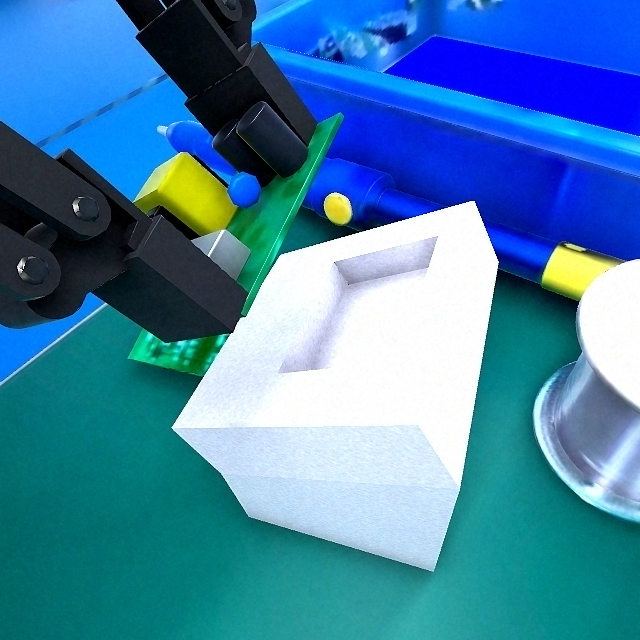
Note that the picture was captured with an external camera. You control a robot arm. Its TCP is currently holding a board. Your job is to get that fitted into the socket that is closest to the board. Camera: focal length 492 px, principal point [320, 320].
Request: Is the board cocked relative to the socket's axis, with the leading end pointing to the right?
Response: yes
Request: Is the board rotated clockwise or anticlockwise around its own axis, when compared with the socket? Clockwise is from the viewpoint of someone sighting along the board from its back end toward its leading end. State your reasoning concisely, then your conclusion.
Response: Across its leading end, its midline runs from [192, 323] to [289, 144]
Matched to the socket, that would run from [206, 319] to [276, 152]
So it's rolled about 11° clockwise
Answer: clockwise
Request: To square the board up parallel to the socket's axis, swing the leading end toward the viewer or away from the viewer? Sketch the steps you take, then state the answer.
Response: Leading end at [245, 225]
10 mm back along its center line: [208, 193]
If it were straight, that would be at [216, 185]
The difference has a component of 0.9 px toward the viewer
At about 1.18 px/mm, that's 0.9 / 1.18 = 0.8 mm
Its back end leans asin(0.8 / 10) = 5° that way, so its leading end points away from the viewer
Answer: toward
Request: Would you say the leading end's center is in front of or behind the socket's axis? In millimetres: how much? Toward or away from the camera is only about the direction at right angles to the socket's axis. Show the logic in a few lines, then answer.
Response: Leading end at [245, 225], socket at [360, 302]
Gap along the axis ≈ 42.9 mm
Pushed straight in, it lands at [340, 360]
Its miss has a component of 37.8 px toward the viewer
Scale that way ≈ 2.08 px/mm
Offset = 37.8 / 2.08 = 18.2 mm
Answer: 18.2 mm in front
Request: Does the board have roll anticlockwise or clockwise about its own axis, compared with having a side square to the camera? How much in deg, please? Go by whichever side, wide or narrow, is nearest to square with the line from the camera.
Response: 31 degrees anticlockwise
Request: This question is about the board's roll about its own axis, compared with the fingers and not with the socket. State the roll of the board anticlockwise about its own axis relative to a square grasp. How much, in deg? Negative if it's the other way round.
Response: -9
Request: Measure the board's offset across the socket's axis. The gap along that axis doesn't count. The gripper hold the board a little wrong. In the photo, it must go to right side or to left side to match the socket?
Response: Right side
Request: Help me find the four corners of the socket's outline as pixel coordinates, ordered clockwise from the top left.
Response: [334, 261], [438, 235], [399, 361], [277, 373]
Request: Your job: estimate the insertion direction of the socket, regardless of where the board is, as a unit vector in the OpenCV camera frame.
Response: [0.49, 0.70, 0.52]
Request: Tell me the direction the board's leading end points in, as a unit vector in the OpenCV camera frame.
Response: [0.64, 0.53, 0.55]
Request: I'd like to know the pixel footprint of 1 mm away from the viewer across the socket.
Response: 1.9
